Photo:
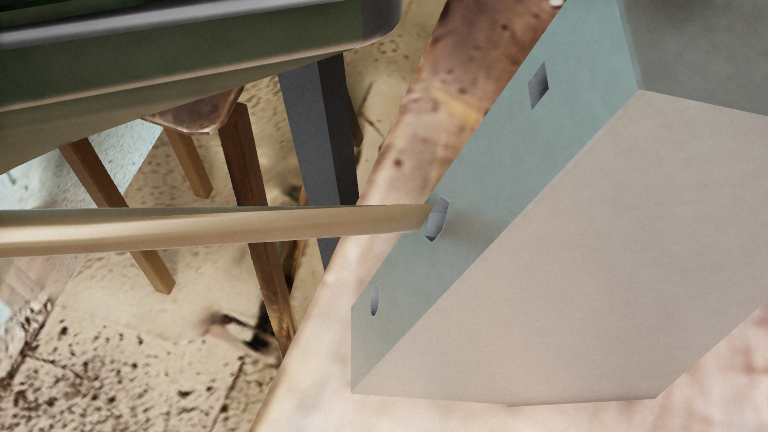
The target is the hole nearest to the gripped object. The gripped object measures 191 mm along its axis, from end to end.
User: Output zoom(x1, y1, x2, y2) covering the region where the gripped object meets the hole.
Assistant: zoom(250, 110, 500, 360)
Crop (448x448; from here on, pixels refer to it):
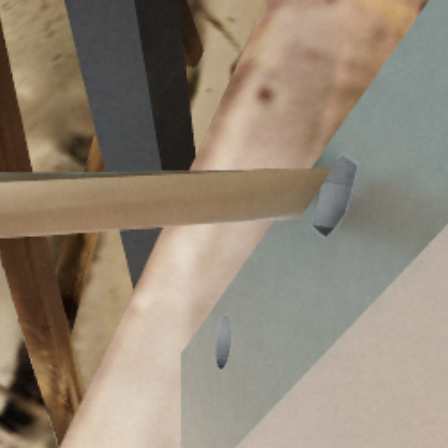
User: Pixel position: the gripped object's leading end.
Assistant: (314, 194)
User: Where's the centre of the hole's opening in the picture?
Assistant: (333, 196)
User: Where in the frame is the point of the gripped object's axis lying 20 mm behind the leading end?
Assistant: (157, 200)
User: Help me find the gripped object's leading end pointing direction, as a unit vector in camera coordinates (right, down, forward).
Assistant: [0.95, -0.03, 0.31]
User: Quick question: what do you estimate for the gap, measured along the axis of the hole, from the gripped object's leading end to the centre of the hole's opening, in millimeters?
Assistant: 3.2 mm
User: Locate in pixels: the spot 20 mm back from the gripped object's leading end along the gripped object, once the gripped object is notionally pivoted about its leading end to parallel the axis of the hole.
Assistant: (157, 171)
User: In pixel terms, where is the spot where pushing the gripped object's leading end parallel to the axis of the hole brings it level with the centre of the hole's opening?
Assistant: (339, 197)
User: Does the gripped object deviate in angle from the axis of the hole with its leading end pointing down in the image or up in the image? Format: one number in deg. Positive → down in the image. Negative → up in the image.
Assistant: -9
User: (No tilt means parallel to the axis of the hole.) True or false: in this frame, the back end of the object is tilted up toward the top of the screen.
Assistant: False
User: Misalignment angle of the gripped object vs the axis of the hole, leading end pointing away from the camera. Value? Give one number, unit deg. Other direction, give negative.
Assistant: 3
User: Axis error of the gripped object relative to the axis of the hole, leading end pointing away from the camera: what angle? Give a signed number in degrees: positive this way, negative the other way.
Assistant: 3
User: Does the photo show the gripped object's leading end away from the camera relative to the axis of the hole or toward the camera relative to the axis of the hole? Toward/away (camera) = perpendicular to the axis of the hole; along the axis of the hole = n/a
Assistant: toward
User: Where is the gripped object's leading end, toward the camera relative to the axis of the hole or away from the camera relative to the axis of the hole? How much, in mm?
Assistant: toward, 1.9 mm
